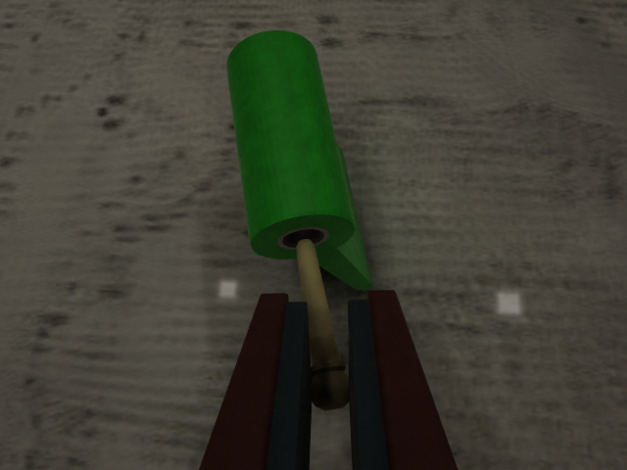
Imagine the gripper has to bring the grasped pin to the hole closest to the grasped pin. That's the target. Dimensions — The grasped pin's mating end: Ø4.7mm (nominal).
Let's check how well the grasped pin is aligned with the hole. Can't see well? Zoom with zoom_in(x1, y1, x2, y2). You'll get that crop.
zoom_in(150, 170, 400, 420)
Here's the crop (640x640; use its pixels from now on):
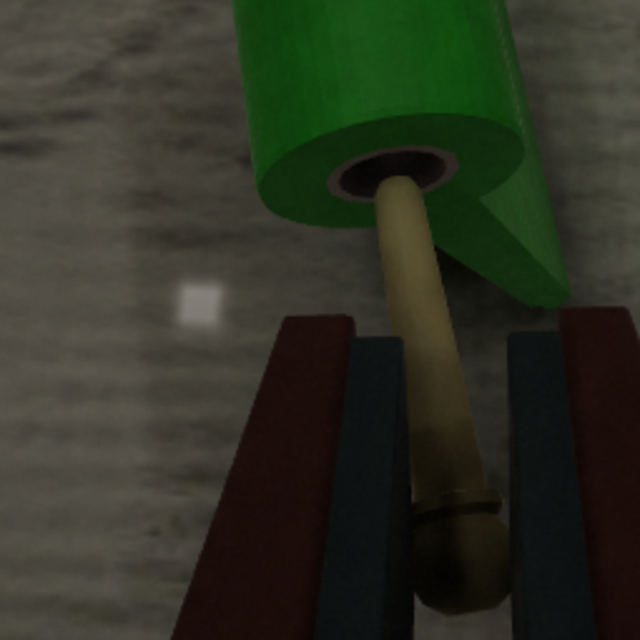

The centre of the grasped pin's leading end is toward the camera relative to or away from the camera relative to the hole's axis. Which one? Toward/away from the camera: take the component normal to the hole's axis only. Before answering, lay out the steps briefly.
Leading end at [395, 182], hole at [392, 175]
Gap along the axis ≈ 1.7 mm
Pushed straight in, it lands at [391, 161]
Its miss has a component of 13.6 px toward the camera
Scale that way ≈ 5.44 px/mm
Offset = 13.6 / 5.44 = 2.5 mm
So: Toward
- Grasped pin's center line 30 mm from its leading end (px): [472, 612]
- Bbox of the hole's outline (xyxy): [338, 151, 445, 197]
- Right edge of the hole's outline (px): [447, 165]
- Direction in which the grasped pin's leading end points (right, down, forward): [-0.17, -0.90, 0.40]
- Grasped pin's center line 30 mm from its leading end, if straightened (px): [471, 613]
